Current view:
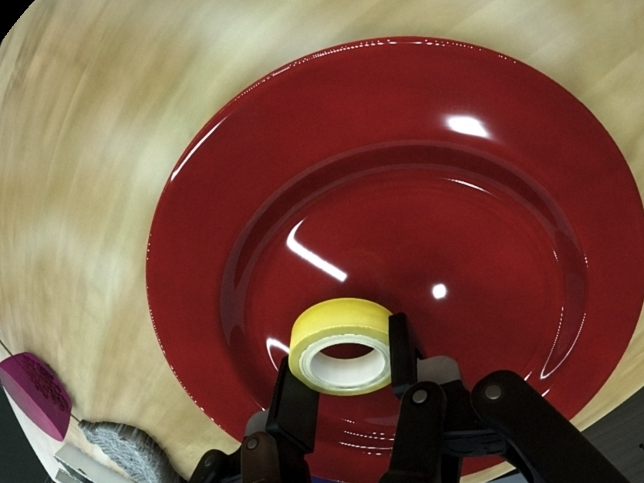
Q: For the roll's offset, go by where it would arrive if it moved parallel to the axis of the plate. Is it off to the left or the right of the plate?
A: left

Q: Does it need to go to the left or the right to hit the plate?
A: right

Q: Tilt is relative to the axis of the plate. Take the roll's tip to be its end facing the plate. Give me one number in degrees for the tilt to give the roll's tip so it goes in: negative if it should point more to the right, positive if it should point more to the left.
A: -4.5°

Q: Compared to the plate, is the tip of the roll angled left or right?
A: Left.

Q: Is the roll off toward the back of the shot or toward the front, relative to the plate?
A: Toward the front

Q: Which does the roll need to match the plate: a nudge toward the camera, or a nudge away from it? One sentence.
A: It needs a nudge away from the camera.

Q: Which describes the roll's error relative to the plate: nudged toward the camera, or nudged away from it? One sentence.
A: It's nudged toward the camera.

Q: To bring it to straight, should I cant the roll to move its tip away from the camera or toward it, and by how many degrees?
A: Tip away from the camera, 10.5°

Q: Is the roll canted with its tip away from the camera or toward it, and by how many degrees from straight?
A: Tip toward the camera, 10.5°
